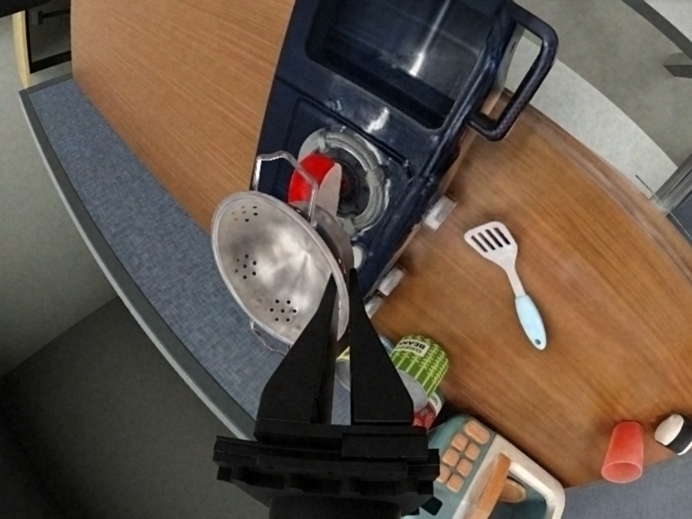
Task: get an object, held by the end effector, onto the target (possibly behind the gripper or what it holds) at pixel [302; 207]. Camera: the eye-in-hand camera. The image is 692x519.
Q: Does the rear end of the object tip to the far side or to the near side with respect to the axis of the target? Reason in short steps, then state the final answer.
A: Leading end at (312, 247)
30 mm back along its center line: (280, 271)
If it were straight, that would be at (277, 271)
The difference has a component of 2.0 px to the near side
At about 0.94 px/mm, that's 2.0 / 0.94 = 2.1 mm
Its rear end leans asin(2.1 / 30) = 4° that way, so its leading end points to the far side
=> Near side
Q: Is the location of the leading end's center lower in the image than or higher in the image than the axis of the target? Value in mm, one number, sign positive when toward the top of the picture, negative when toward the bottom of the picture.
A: -25.2
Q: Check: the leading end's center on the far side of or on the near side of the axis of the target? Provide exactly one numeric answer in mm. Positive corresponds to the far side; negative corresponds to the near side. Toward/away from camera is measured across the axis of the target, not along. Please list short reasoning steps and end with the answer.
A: Leading end at (312, 247), target at (302, 207)
Gap along the axis ≈ 23.6 mm
Pushed straight on, it lands at (335, 230)
Its miss has a component of 15.8 px to the near side
Scale that way ≈ 0.99 px/mm
Offset = 15.8 / 0.99 = 16.0 mm
=> -16.0
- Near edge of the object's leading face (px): (344, 229)
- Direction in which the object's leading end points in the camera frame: [0.53, -0.47, 0.71]
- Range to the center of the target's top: 23.9 cm
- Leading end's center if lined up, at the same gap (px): (277, 221)
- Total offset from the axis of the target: 29.8 mm
